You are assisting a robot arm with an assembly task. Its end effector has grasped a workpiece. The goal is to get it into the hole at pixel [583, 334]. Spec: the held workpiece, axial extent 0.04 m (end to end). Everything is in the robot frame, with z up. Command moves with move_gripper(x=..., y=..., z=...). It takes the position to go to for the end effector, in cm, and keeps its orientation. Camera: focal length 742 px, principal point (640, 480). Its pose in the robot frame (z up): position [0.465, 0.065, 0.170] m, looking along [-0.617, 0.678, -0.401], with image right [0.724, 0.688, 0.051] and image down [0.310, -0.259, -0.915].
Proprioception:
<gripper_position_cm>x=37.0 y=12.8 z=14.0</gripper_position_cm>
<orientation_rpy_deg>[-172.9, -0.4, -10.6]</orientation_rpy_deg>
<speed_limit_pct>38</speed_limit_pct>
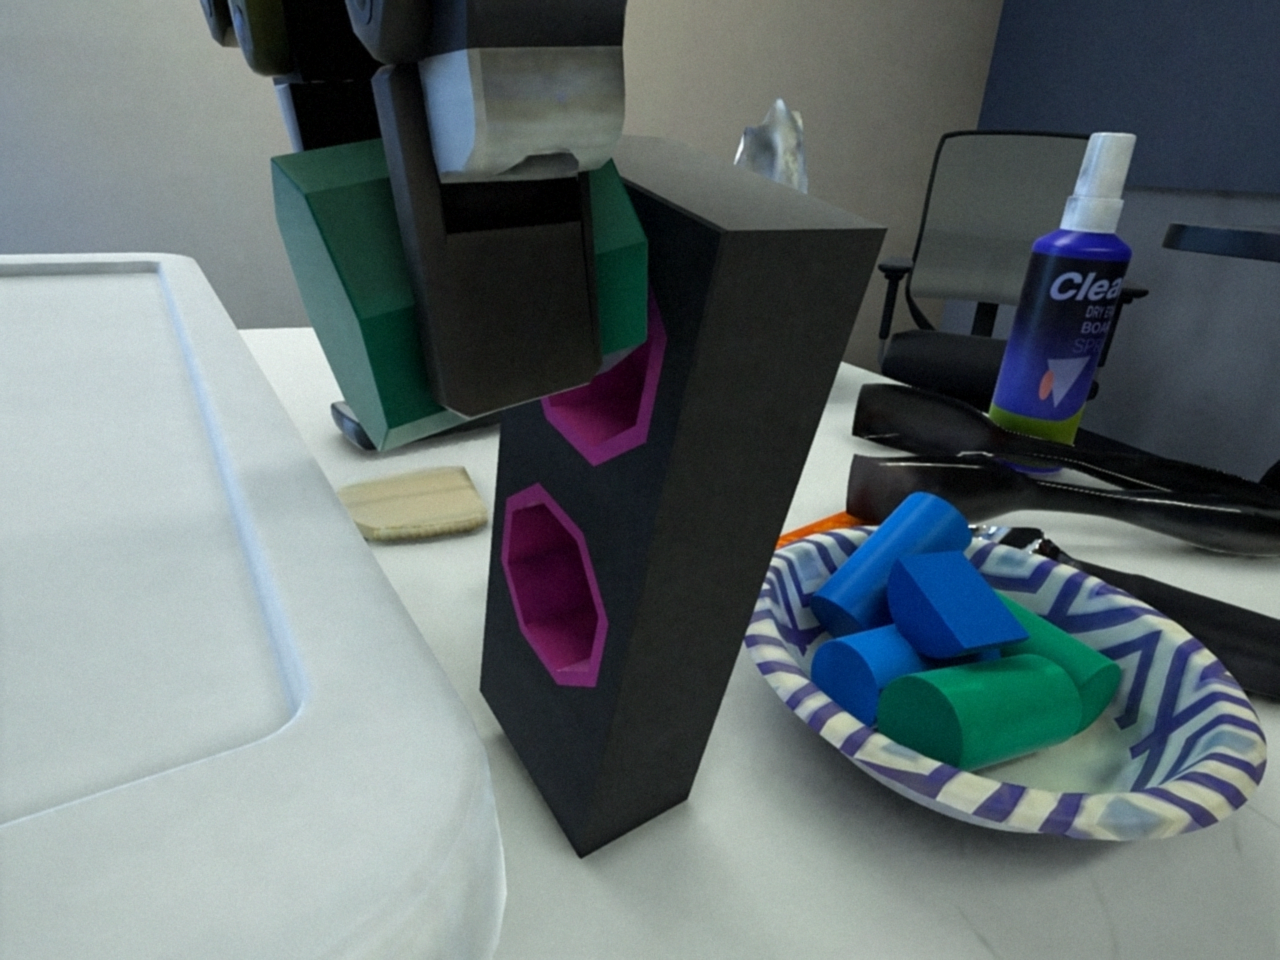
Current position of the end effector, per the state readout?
x=37.0 y=12.8 z=14.0
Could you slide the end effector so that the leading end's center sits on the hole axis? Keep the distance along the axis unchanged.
move_gripper(x=35.5, y=13.1, z=12.2)
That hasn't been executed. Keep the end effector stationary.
move_gripper(x=37.0, y=12.8, z=14.0)
